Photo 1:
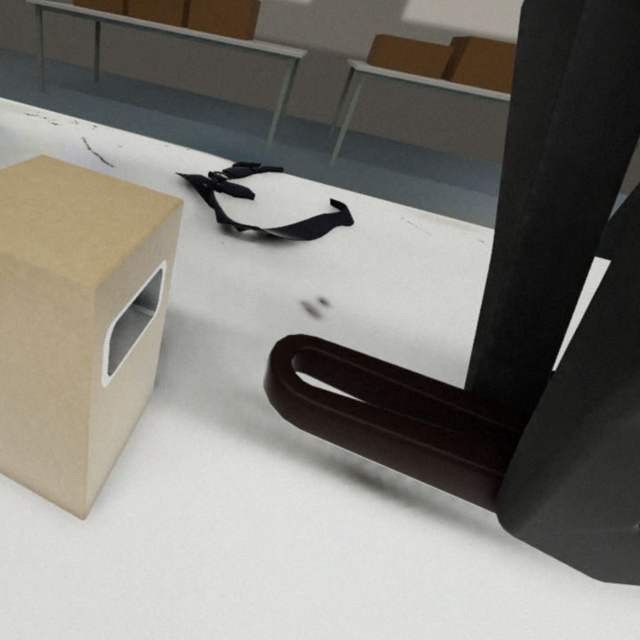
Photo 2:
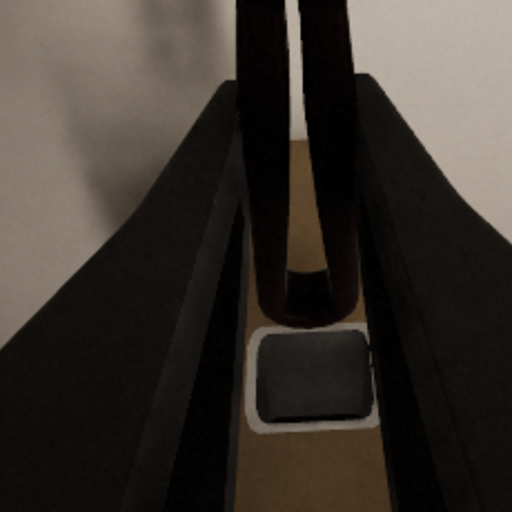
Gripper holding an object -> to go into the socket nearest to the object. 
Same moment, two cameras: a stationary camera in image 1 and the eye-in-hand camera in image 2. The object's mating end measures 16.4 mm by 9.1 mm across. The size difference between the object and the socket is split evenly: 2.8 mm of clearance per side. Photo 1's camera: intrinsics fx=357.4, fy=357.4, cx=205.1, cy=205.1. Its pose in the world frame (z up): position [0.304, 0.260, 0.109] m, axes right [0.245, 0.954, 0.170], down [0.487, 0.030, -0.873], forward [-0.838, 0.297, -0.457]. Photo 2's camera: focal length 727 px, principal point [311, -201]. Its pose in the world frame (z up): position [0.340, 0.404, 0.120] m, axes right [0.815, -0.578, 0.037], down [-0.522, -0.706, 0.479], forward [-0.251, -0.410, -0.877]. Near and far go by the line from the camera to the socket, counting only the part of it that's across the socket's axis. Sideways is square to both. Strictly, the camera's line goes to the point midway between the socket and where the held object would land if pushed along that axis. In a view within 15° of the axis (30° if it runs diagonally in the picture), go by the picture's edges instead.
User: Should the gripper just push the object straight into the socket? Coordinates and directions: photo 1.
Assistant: Yes. It's lined up and straight, so push it straight in.
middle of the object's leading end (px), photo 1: [266, 363]
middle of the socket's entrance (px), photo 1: [137, 318]
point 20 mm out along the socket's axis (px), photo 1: [226, 355]
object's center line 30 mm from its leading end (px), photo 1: [433, 428]
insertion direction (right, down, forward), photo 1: [-0.93, -0.30, 0.22]
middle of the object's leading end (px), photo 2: [309, 307]
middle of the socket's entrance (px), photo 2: [313, 374]
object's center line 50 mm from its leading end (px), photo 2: [297, 112]
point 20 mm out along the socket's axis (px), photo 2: [311, 318]
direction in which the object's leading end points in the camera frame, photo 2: [0.03, 0.87, 0.49]
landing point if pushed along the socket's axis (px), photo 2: [313, 386]
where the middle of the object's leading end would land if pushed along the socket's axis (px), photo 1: [139, 311]
